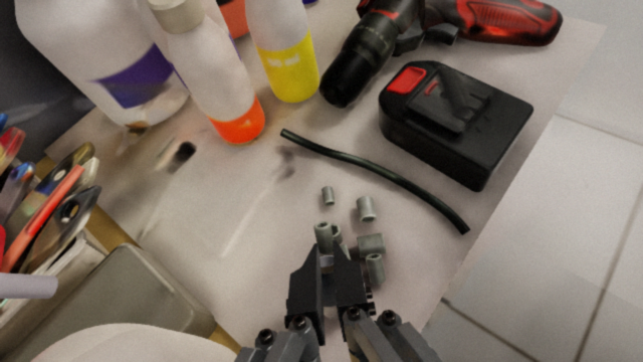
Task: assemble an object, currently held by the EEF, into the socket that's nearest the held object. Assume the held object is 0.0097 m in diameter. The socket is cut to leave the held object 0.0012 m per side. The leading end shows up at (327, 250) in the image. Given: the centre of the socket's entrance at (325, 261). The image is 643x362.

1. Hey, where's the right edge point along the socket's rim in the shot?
(335, 259)
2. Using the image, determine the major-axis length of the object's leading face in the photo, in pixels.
17 px
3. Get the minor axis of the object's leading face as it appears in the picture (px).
8 px
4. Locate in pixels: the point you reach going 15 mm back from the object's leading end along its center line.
(322, 227)
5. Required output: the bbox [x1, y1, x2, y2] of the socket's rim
[315, 256, 335, 267]
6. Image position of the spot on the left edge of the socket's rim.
(315, 263)
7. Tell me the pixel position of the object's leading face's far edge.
(326, 246)
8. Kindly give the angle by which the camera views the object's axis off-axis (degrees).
60.9°
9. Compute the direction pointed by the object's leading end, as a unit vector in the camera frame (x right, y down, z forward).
[0.18, 0.93, 0.31]
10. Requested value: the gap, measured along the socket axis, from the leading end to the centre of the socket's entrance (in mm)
7.9 mm
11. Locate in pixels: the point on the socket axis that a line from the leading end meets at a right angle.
(322, 249)
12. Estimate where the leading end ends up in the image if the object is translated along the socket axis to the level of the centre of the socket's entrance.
(329, 262)
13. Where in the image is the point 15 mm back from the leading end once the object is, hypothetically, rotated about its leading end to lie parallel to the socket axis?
(321, 226)
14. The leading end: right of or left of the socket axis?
right
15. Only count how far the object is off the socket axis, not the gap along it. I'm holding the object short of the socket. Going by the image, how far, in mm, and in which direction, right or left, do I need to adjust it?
2.4 mm, left
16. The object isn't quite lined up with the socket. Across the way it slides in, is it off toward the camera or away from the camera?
toward
